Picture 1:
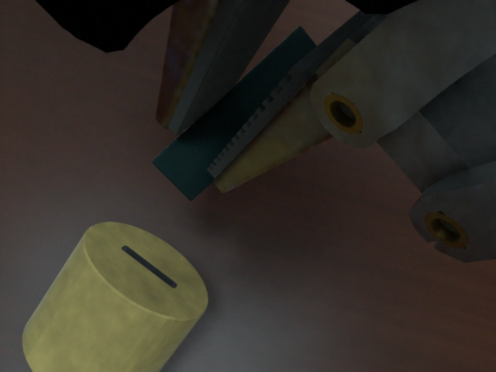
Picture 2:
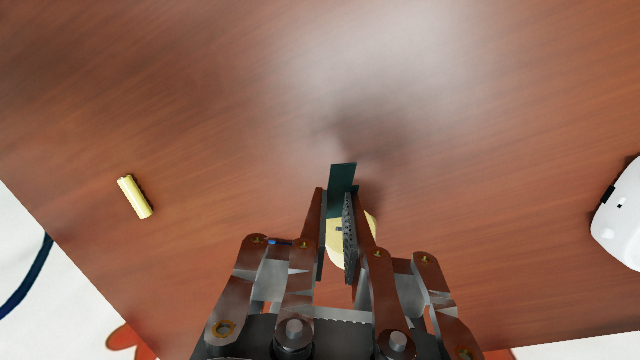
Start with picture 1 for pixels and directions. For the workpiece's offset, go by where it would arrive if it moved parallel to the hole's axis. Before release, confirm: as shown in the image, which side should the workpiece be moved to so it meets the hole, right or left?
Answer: Right

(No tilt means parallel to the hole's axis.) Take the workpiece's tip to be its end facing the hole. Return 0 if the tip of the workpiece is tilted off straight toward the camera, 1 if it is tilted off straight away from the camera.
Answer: 0

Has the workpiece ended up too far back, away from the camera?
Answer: No

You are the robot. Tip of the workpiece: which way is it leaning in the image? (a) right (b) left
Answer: b

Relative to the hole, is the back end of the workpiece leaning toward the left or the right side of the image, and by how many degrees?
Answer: Toward the right side, 13.2 degrees
